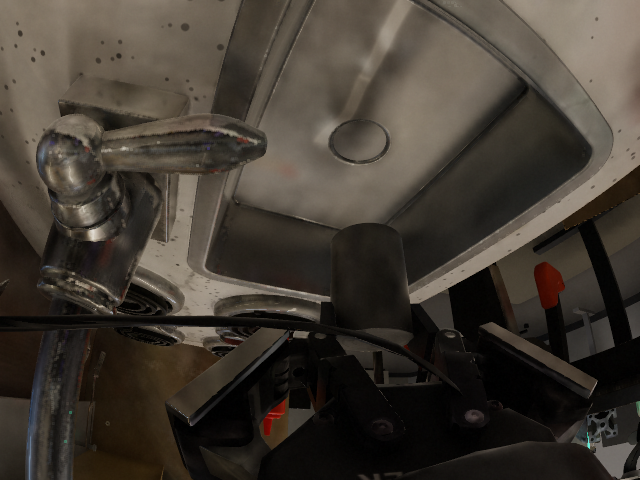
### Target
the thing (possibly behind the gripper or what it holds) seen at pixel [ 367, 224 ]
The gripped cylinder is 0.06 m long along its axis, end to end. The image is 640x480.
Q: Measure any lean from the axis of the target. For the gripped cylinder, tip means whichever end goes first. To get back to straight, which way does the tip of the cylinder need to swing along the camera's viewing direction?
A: Toward the camera

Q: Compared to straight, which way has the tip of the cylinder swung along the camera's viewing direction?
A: Away from the camera

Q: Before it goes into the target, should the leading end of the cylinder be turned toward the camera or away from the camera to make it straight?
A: toward

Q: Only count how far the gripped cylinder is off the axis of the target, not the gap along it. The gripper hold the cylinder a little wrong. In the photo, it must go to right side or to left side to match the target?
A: Right side

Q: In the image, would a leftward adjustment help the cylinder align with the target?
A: No

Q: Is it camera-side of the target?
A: No.

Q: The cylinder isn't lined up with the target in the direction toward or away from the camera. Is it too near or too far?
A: Too far
